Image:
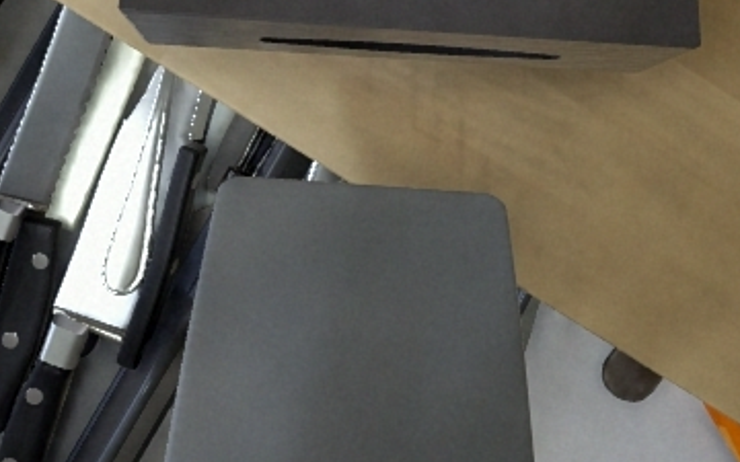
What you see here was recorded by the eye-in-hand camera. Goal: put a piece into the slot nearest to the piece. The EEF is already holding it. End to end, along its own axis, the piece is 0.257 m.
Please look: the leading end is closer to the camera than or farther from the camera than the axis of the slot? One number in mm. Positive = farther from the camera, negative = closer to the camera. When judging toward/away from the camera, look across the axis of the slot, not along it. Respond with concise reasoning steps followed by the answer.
Leading end at (364, 184), slot at (412, 48)
Gap along the axis ≈ 26.8 mm
Pushed straight in, it lands at (370, 45)
Its miss has a component of 1.9 px closer to the camera
Scale that way ≈ 1.03 px/mm
Offset = 1.9 / 1.03 = 1.8 mm
Answer: -1.8
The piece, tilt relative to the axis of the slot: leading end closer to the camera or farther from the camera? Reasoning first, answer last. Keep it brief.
If it were straight, the piece would be seen about 87° from end-on
It's seen about 65° from end-on
Its back end leans 87 - 65 = 22° closer to the camera, so its leading end points farther from the camera
Answer: Farther
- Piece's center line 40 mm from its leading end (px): (356, 417)
